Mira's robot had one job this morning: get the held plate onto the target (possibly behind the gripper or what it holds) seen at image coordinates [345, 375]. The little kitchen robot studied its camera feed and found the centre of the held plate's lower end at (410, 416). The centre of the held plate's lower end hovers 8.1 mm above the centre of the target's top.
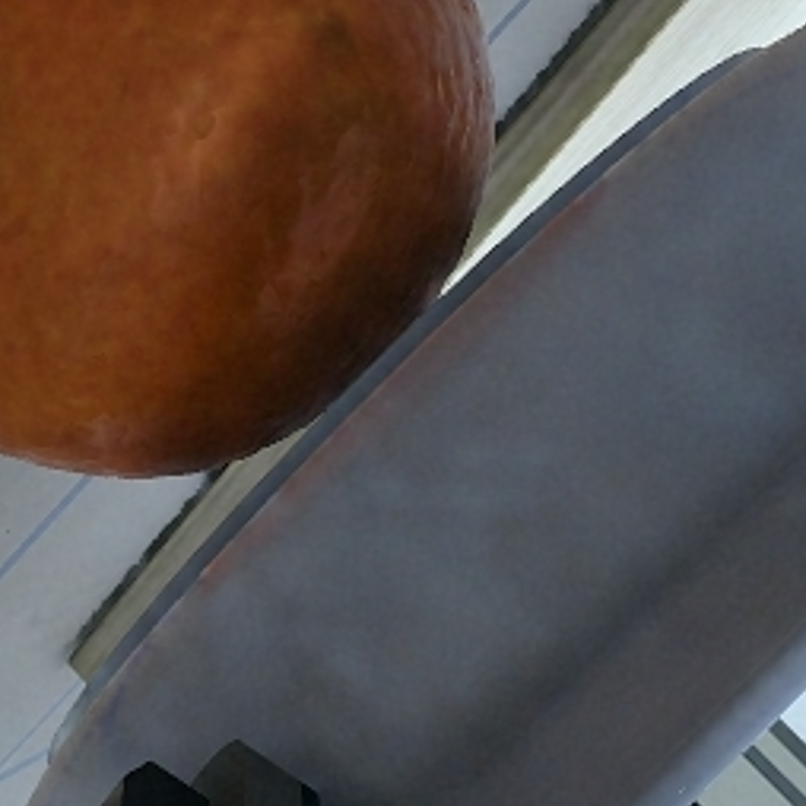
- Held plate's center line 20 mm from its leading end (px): (549, 553)
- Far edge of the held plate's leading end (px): (440, 447)
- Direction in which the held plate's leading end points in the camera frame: [-0.69, -0.70, 0.18]
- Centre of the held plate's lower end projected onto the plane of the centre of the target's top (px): (355, 361)
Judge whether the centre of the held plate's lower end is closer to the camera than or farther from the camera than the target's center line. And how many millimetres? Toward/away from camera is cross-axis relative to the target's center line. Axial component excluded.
Hard to tell from this view: somewhere between 8.0 mm closer and 3.0 mm farther. I'd look again from closer, or from another side.
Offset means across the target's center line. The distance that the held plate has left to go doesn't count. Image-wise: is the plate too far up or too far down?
Too far up
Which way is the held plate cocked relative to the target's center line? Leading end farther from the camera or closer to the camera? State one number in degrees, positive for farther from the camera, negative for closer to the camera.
0
